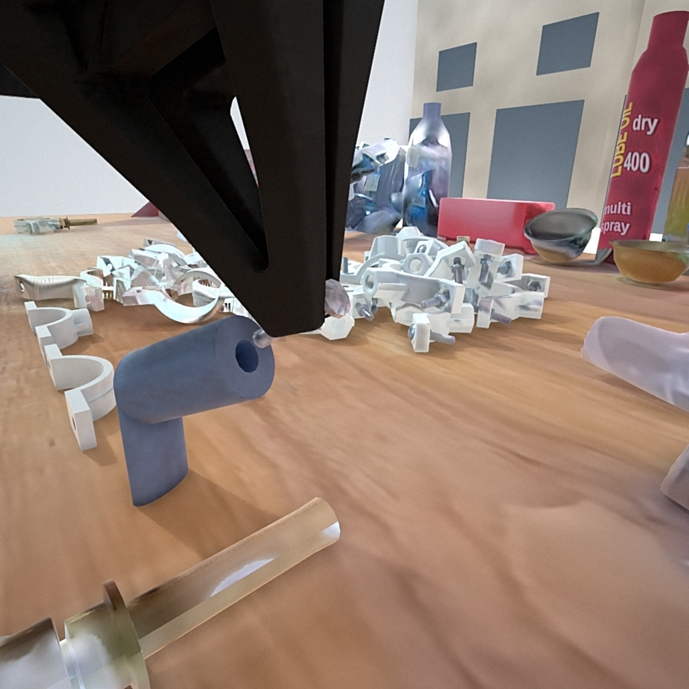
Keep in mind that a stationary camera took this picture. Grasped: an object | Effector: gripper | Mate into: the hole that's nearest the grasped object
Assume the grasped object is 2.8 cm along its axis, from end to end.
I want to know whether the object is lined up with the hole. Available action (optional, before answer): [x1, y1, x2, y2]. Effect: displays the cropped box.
[150, 180, 410, 440]
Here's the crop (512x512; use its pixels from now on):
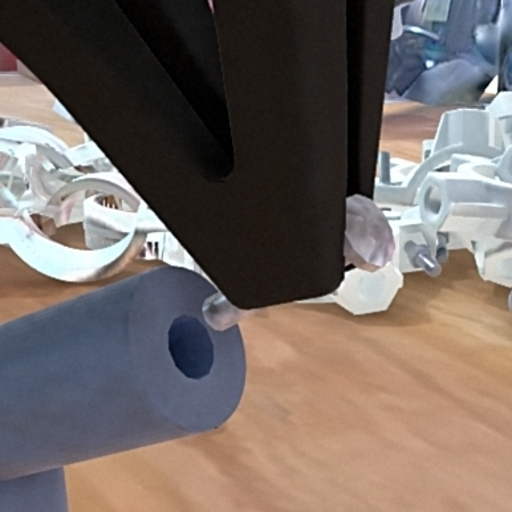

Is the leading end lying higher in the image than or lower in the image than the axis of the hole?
higher

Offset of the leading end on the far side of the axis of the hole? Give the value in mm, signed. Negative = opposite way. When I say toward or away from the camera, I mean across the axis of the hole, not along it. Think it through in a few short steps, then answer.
Leading end at [217, 313], hole at [191, 347]
Gap along the axis ≈ 8.5 mm
Pushed straight in, it lands at [167, 329]
Its miss has a component of 17.9 px towards the camera
Scale that way ≈ 5.08 px/mm
Offset = 17.9 / 5.08 = 3.5 mm
Answer: -3.5

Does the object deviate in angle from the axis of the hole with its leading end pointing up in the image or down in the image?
down

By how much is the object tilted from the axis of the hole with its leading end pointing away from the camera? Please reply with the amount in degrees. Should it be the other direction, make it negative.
9

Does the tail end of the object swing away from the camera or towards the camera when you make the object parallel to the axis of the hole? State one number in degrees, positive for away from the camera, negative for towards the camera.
9
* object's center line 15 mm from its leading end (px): [297, 270]
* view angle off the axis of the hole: 50°
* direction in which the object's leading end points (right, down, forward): [-0.73, 0.33, 0.60]
